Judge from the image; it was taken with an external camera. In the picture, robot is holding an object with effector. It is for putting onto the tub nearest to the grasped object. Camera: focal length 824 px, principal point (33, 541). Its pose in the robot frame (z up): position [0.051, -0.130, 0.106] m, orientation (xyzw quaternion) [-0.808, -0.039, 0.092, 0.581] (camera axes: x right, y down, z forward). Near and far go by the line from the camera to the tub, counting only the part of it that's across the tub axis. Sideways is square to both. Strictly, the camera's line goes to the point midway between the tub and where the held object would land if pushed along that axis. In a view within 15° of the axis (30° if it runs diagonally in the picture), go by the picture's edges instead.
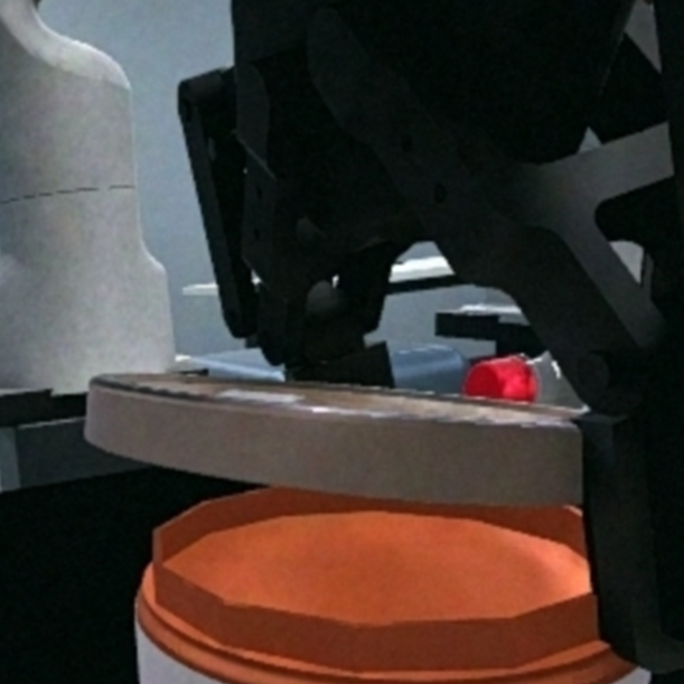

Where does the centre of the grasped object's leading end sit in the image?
(325, 454)
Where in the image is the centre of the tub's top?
(368, 535)
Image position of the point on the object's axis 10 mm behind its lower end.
(334, 397)
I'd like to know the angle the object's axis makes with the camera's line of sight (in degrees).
83
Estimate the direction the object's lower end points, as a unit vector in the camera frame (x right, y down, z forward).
[-0.07, 0.97, 0.25]
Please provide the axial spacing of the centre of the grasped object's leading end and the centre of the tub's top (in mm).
15
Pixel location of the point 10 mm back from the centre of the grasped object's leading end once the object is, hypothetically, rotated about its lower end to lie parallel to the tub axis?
(326, 398)
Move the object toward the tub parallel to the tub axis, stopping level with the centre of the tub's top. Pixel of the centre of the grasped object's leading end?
(325, 533)
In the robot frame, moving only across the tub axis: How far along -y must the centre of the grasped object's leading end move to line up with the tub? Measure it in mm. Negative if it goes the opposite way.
2
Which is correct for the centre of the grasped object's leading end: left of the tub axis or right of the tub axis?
left
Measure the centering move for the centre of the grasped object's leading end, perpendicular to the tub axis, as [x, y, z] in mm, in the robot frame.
[7.0, -2.4, 0.0]
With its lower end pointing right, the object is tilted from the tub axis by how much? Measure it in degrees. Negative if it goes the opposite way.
-8
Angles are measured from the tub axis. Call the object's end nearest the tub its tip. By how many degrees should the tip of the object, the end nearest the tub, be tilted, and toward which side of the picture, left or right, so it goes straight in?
8° to the right
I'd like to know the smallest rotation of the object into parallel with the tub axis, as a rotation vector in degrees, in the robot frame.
[5, -9, 0]
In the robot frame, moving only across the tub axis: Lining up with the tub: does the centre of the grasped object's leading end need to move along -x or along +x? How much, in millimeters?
7 mm +x
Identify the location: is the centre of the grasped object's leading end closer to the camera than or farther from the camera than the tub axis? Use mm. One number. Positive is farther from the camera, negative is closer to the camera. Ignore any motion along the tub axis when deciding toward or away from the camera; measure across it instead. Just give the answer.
1
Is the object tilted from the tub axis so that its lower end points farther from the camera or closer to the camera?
closer
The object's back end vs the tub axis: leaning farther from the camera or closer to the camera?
farther
